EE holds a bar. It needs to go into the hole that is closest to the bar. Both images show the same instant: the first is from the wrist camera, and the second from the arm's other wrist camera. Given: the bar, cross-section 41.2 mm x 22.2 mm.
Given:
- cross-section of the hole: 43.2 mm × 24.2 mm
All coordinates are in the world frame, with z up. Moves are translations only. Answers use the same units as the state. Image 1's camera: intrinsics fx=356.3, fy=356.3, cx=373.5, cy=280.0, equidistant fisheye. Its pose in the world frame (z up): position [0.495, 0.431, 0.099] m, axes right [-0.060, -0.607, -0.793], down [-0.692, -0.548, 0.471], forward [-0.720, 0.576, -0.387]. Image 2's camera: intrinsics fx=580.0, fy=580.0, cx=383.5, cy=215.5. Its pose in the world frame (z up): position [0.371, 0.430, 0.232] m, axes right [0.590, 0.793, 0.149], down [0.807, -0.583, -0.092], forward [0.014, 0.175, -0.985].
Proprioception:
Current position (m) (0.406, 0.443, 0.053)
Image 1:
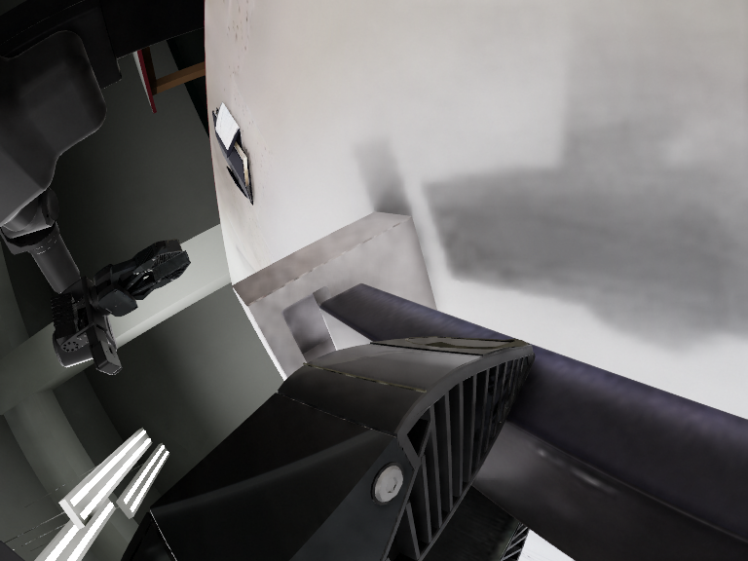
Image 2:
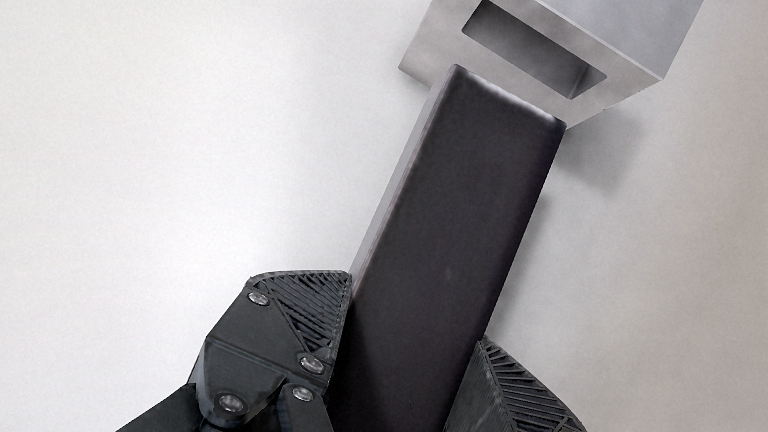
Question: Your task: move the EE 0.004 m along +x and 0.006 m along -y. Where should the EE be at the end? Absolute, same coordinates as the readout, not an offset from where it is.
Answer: (0.410, 0.437, 0.053)
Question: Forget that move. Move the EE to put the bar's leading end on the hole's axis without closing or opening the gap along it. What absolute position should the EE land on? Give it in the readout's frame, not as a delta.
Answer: (0.405, 0.443, 0.064)
